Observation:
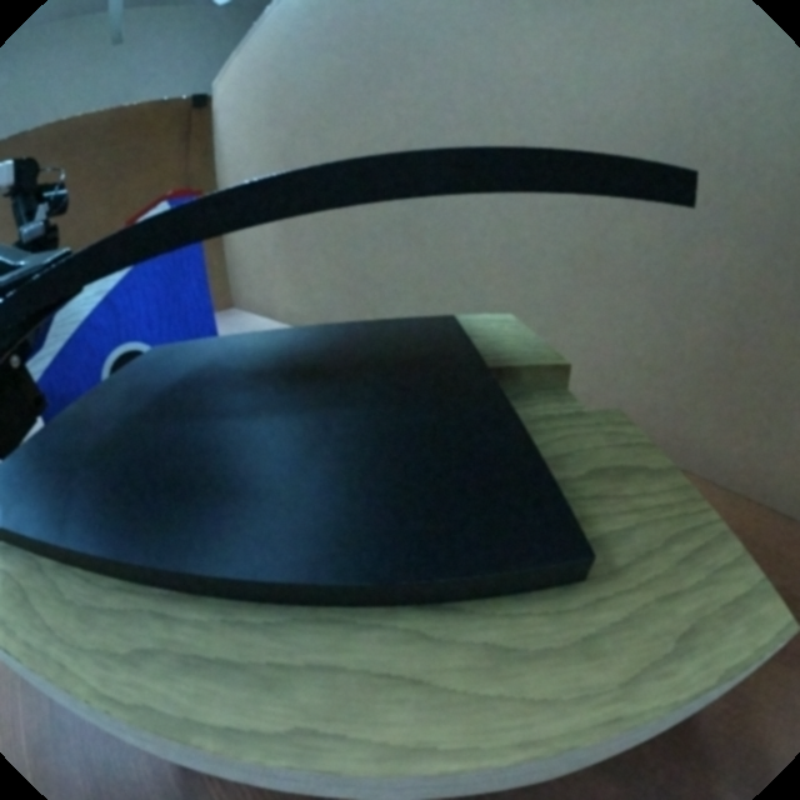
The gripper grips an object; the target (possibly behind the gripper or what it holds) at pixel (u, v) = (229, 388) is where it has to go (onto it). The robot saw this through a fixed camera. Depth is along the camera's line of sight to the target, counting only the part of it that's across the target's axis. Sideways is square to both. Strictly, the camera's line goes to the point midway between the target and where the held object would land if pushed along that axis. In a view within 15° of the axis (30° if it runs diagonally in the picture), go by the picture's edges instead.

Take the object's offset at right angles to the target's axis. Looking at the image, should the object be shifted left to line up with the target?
Yes
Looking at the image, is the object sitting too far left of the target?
No
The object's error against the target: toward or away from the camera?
Away
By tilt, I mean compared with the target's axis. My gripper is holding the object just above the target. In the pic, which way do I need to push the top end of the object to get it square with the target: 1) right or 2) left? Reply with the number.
1
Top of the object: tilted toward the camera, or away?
Toward
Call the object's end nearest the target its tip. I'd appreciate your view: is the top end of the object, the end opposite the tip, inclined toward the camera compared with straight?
Yes
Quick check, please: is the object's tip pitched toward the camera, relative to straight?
No
